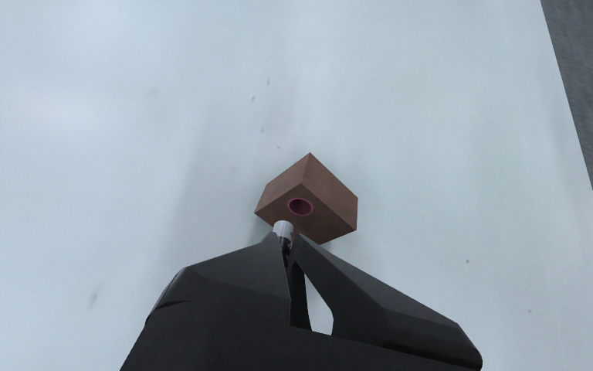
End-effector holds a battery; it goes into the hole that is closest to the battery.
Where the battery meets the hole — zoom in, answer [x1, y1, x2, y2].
[230, 160, 330, 260]
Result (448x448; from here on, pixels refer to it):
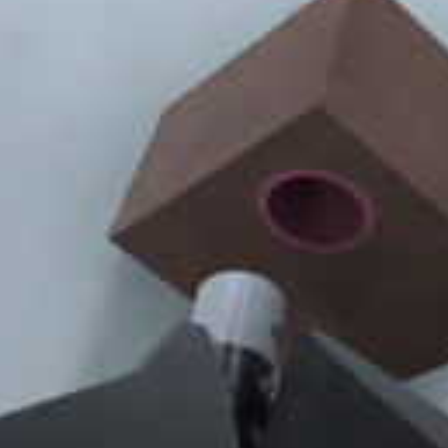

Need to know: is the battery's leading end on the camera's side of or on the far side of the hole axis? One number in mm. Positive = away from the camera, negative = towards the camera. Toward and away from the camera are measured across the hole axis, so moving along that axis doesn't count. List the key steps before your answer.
Leading end at [243, 292], hole at [315, 211]
Gap along the axis ≈ 13.1 mm
Pushed straight in, it lands at [269, 211]
Its miss has a component of 12.6 px away from the camera
Scale that way ≈ 5.32 px/mm
Offset = 12.6 / 5.32 = 2.4 mm
Answer: +2.4

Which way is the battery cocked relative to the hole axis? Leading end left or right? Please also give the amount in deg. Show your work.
Leading end at [243, 292]
10 mm back along its center line: [230, 364]
If it were straight, that would be at [221, 362]
The difference has a component of 8.8 px right
At about 9.07 px/mm, that's 8.8 / 9.07 = 1.0 mm
Its tail end leans asin(1.0 / 10) = 6° that way, so its leading end points left
Answer: 6° left

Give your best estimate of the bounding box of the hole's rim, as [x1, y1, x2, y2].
[266, 175, 364, 245]

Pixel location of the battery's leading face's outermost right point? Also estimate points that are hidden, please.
[286, 301]

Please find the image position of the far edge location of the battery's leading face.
[236, 317]

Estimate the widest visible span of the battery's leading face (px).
88

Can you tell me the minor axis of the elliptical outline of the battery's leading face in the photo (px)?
53

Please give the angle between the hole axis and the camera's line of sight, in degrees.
48

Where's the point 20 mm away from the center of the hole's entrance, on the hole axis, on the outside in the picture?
[279, 342]

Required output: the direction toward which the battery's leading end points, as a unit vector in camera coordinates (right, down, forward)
[0.11, -0.69, 0.72]
